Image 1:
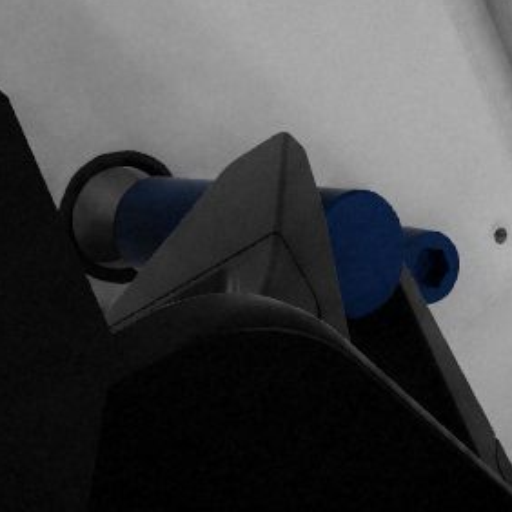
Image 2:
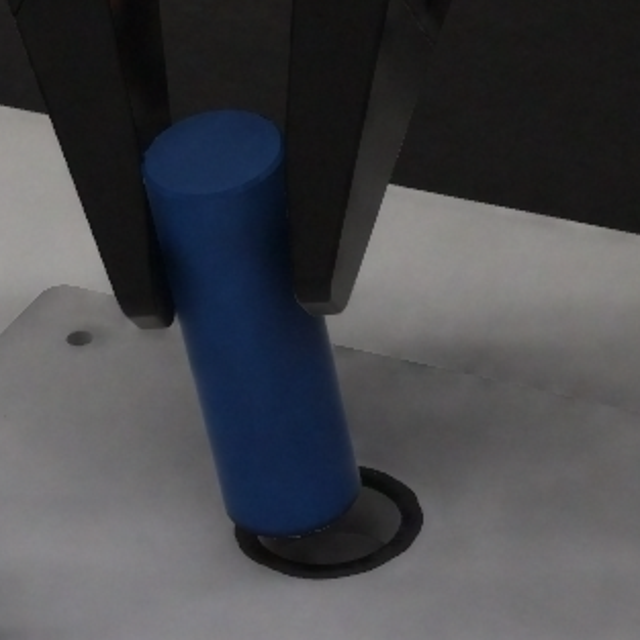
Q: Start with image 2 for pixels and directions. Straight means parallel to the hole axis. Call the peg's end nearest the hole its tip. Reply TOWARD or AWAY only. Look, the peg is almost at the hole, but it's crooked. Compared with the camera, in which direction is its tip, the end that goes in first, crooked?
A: AWAY

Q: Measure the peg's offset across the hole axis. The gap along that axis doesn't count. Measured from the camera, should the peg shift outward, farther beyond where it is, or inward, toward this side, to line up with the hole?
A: Outward

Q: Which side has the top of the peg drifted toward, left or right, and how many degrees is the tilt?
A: Left, 6°

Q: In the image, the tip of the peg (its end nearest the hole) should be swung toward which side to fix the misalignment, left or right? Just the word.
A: left

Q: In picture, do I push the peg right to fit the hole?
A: Yes
